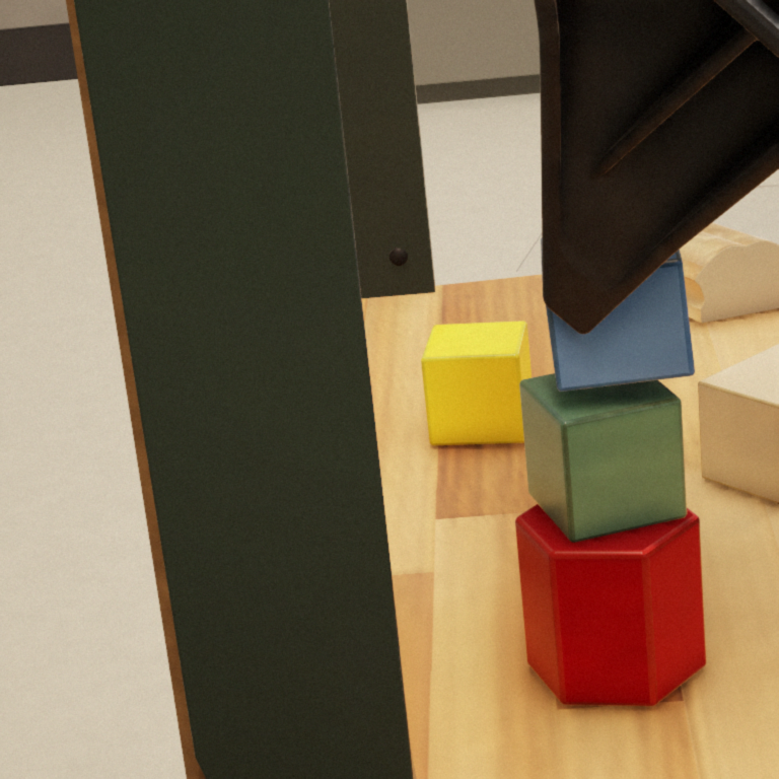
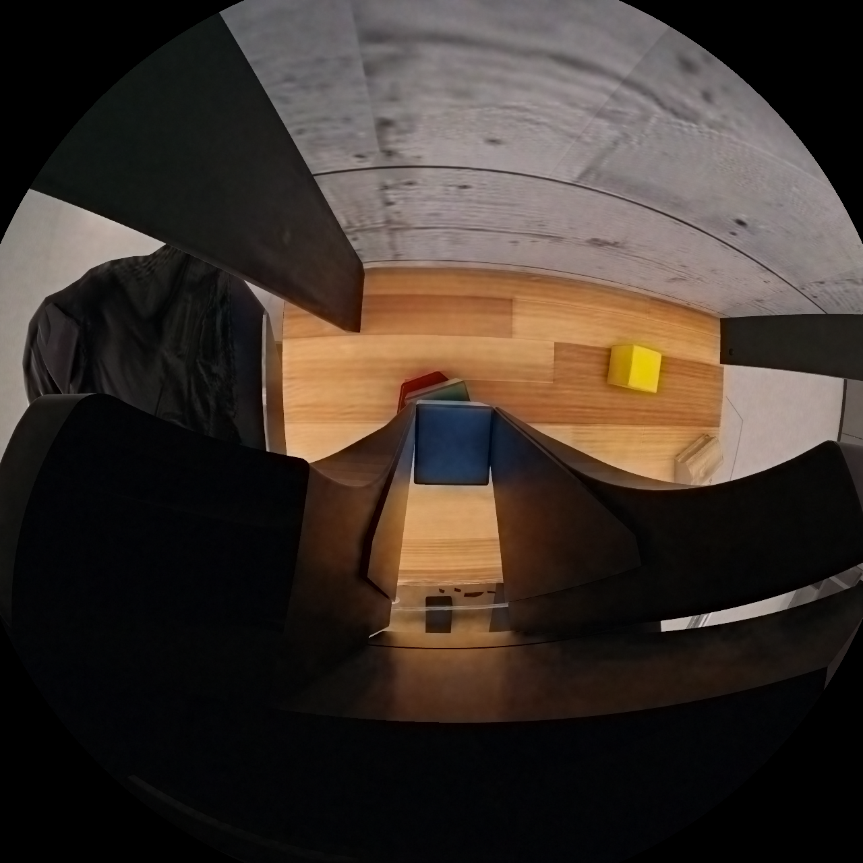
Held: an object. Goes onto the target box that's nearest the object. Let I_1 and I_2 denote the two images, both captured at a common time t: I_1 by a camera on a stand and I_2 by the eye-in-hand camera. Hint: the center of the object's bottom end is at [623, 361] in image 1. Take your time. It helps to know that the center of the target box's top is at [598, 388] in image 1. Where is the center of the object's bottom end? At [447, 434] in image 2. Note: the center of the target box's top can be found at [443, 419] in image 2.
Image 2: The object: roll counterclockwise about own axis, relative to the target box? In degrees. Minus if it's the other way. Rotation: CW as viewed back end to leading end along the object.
-19
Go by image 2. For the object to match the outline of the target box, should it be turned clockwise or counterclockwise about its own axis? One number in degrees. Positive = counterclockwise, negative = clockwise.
19
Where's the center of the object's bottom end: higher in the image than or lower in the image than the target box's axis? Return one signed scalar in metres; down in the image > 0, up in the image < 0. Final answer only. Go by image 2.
0.0061
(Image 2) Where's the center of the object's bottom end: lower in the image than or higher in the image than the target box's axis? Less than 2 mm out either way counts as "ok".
lower
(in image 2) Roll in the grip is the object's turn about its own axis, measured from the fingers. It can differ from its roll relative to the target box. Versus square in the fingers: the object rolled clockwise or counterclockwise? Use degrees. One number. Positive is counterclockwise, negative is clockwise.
1
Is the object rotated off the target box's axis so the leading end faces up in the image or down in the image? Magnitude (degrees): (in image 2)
3° down
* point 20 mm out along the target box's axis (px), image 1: [592, 305]
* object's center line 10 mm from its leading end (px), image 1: [618, 320]
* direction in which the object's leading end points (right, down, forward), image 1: [0.15, 0.91, 0.38]
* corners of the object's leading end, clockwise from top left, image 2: [416, 399], [481, 401], [477, 468], [414, 466]
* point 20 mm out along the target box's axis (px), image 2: [446, 427]
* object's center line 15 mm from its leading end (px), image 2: [450, 440]
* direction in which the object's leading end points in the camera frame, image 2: [-0.03, -0.15, 0.99]
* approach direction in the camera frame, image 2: [-0.03, -0.21, 0.98]
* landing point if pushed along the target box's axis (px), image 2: [446, 432]
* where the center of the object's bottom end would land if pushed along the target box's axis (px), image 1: [624, 383]
